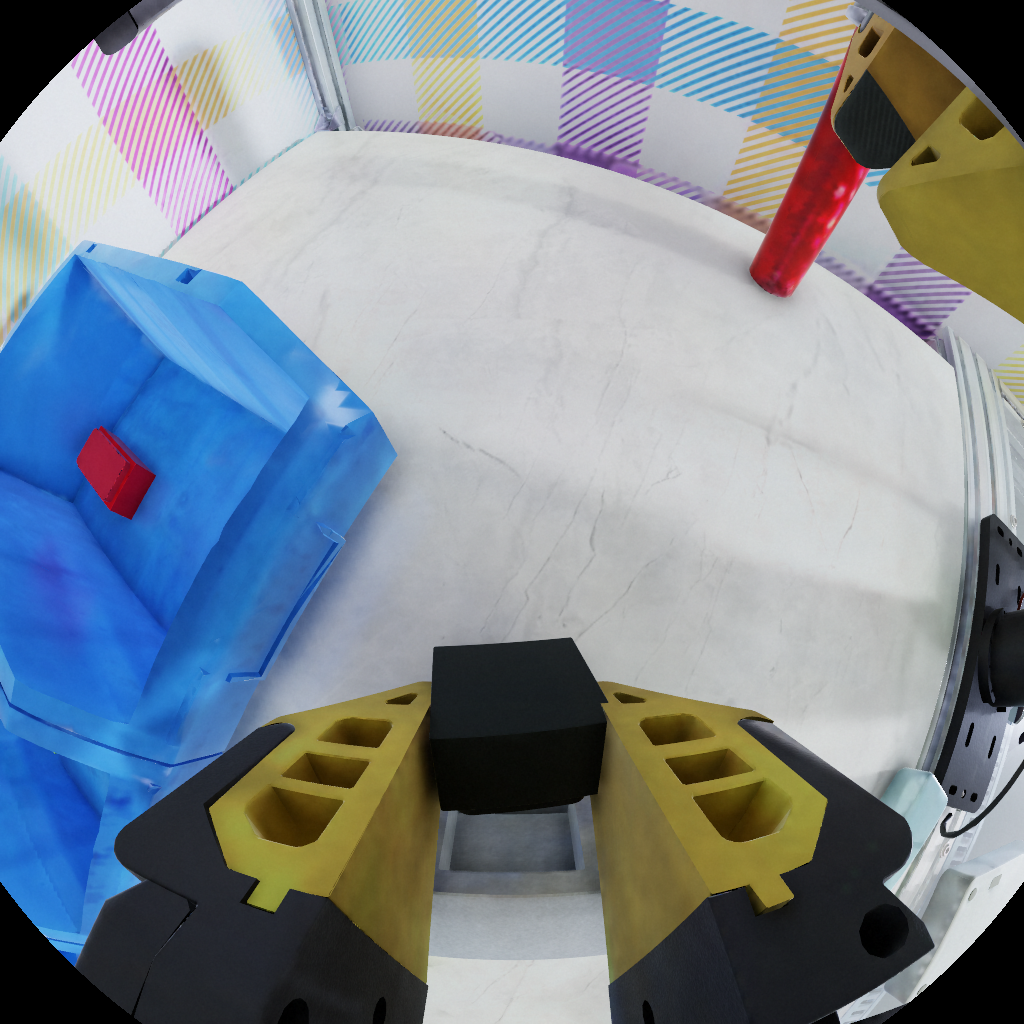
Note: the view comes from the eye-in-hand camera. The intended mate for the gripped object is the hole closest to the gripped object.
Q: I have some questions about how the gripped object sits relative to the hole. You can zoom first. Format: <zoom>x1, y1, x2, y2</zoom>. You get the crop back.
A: <zoom>280, 600, 650, 970</zoom>
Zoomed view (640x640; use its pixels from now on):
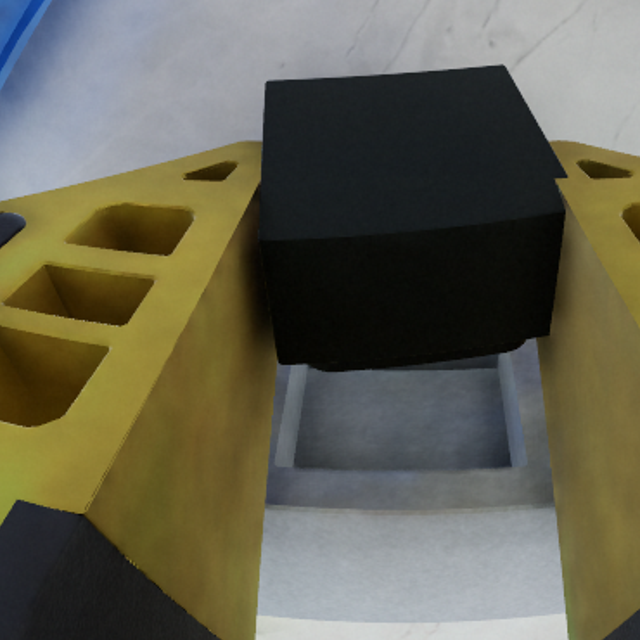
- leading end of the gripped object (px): (404, 290)
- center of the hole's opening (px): (401, 385)
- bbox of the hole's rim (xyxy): [273, 310, 528, 466]
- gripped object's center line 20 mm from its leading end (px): (403, 170)
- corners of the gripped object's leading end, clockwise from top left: (297, 233), (483, 216), (534, 349), (304, 376)
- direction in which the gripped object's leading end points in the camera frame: [0.01, 0.98, 0.20]
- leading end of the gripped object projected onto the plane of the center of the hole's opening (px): (406, 394)
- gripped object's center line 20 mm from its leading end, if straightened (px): (403, 163)
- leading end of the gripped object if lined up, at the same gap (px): (399, 281)
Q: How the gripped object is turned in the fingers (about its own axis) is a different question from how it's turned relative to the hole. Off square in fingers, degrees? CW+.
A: -8°
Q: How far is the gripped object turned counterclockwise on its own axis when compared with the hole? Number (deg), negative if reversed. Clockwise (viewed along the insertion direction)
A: 8
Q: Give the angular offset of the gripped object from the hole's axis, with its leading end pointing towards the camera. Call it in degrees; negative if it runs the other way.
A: -4
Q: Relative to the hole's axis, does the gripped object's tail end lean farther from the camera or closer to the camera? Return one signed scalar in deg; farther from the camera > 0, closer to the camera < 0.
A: -4
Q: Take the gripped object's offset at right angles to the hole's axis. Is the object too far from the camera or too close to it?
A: Too close to the camera, by 1.9 mm.
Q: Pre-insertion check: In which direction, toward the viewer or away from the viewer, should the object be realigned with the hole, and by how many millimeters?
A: Away from the viewer, 1.9 mm
